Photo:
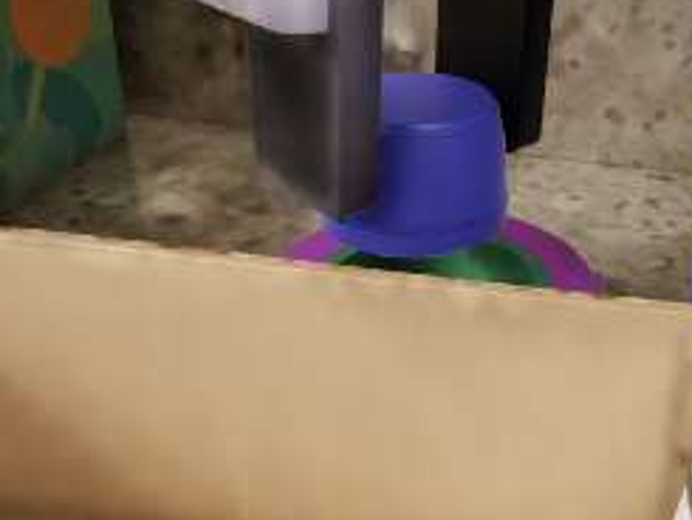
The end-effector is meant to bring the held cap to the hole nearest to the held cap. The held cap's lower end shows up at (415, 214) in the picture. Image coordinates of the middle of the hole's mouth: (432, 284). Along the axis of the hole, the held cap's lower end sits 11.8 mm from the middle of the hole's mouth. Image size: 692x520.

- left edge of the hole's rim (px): (324, 286)
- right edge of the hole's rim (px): (535, 281)
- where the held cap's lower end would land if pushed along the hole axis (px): (416, 272)
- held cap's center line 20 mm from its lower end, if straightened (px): (415, 105)
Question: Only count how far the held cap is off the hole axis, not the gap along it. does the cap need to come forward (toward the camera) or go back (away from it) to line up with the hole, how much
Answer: forward, 3.9 mm
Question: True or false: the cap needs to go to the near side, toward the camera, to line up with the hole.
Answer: True
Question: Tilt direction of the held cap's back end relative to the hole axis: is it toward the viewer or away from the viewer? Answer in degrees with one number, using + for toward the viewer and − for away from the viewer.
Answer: 0
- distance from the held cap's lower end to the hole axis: 4.9 mm
